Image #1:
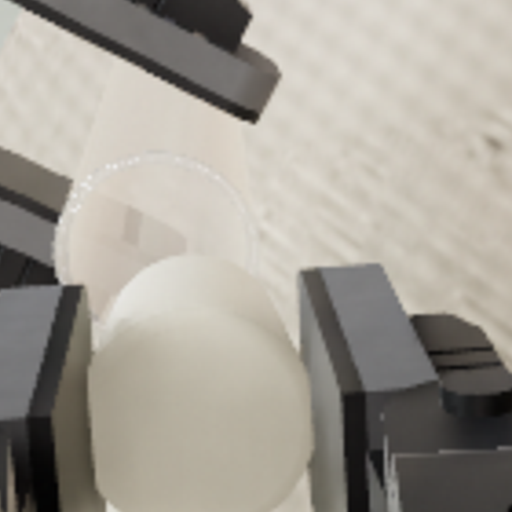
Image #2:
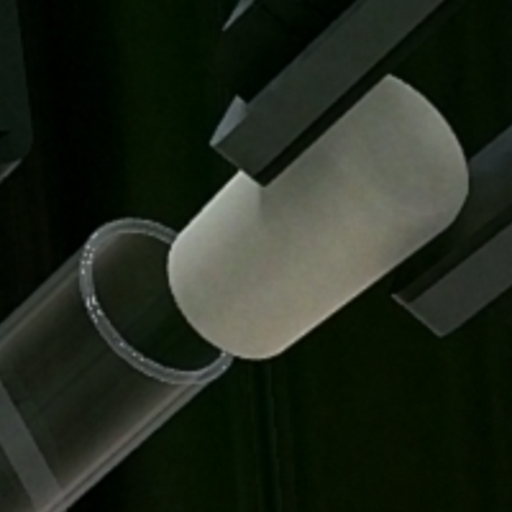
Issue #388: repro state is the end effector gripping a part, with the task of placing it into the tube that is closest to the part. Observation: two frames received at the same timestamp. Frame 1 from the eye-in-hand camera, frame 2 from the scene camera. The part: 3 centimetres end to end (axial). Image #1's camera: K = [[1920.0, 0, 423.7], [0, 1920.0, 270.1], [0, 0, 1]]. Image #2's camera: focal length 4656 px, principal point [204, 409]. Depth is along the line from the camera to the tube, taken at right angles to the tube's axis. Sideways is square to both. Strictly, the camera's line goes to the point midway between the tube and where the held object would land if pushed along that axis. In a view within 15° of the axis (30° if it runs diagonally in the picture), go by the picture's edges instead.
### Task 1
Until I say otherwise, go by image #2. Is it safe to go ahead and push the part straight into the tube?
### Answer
Not yet. Move the part 4.4 mm up in the image and 4.9 mm away from the camera. Then guide it straight in.
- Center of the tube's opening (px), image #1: [157, 253]
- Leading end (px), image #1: [194, 336]
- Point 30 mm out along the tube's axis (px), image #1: [150, 331]
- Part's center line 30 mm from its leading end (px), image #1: [197, 427]
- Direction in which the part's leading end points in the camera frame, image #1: [-0.12, -0.21, 0.97]
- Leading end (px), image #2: [226, 296]
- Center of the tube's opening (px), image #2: [163, 298]
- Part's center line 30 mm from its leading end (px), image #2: [397, 144]
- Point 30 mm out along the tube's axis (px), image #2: [322, 150]
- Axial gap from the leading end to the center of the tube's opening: 11.2 mm
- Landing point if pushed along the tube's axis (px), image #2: [168, 349]
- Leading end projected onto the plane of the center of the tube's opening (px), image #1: [194, 307]
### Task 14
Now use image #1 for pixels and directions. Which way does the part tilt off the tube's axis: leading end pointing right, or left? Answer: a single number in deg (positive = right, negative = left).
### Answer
-1
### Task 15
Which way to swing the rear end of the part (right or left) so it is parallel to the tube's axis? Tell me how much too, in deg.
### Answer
Left, 1 degree
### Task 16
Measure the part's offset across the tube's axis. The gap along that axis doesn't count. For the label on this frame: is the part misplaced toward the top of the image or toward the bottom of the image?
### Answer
Bottom
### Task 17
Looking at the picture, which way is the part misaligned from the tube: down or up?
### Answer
Down
